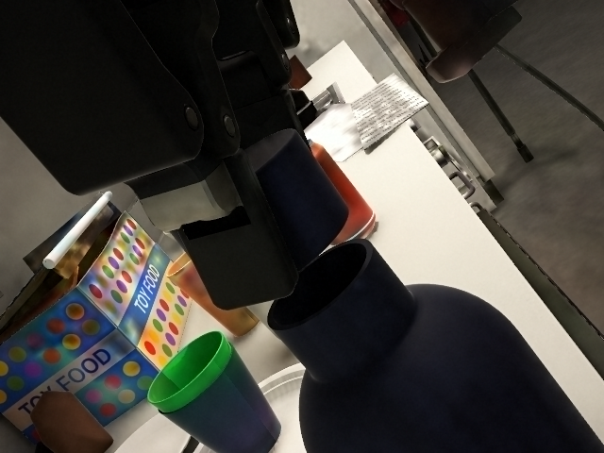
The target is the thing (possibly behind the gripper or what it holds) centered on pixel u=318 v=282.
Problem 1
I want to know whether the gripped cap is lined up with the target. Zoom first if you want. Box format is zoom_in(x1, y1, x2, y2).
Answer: zoom_in(140, 170, 390, 420)
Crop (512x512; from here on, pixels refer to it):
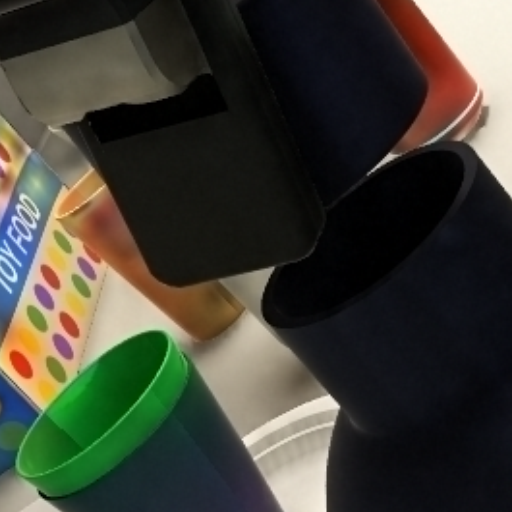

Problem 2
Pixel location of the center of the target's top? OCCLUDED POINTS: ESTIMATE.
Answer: x=365, y=230

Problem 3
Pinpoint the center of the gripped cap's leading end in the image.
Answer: x=296, y=167

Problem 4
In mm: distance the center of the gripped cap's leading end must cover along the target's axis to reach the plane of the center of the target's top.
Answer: 13 mm

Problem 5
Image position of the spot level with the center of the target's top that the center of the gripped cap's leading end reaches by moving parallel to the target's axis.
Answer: x=355, y=237

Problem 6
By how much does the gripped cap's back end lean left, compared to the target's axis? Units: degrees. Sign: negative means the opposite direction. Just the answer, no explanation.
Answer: -4

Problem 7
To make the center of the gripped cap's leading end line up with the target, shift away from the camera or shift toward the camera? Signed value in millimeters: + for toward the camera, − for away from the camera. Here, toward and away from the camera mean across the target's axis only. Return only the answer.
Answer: 0

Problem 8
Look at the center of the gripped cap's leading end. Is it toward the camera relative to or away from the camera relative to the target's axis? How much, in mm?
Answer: 0 mm
